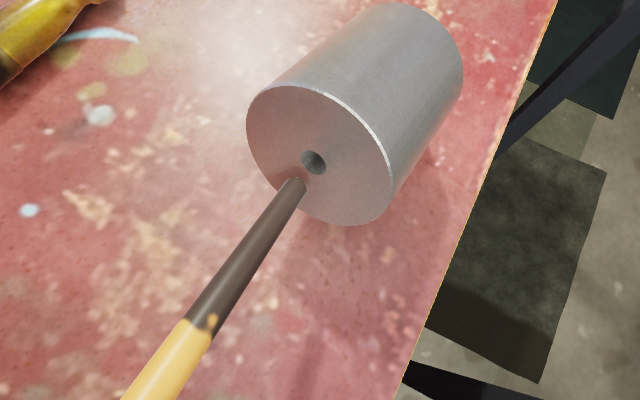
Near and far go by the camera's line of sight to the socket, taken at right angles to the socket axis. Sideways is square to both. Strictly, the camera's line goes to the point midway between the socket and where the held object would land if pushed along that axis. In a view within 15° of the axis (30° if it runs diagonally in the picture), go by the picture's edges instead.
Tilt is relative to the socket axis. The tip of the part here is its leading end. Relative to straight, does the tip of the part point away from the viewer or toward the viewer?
away
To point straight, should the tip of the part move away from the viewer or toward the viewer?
toward
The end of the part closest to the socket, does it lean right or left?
It leans left.
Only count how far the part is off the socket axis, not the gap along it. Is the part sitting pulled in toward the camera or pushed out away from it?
Pushed out away from the camera, 6 mm.
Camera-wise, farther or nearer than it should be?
Farther
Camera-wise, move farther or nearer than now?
Nearer
